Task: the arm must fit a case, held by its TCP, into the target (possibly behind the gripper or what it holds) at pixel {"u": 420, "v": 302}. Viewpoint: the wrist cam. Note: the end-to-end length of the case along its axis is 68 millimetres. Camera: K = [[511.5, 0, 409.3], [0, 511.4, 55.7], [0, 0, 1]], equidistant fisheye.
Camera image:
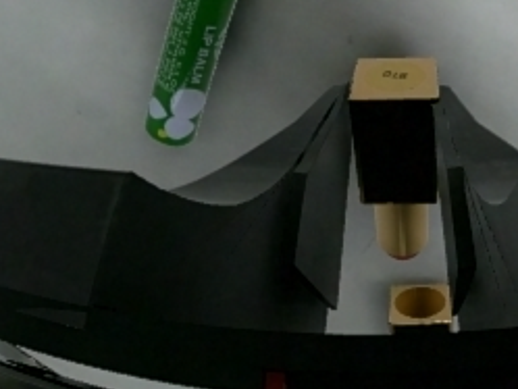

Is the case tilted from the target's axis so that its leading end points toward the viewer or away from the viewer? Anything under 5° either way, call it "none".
Away

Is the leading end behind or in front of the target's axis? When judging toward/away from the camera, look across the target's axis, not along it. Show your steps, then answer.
Leading end at [403, 247], target at [420, 302]
Gap along the axis ≈ 27.3 mm
Pushed straight in, it lands at [407, 307]
Its miss has a component of 4.4 px toward the viewer
Scale that way ≈ 1.65 px/mm
Offset = 4.4 / 1.65 = 2.7 mm
So: In front

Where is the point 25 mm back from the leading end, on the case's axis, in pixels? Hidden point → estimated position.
[400, 195]

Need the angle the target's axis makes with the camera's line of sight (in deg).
50

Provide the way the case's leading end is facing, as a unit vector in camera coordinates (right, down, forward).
[0.03, 0.89, 0.45]
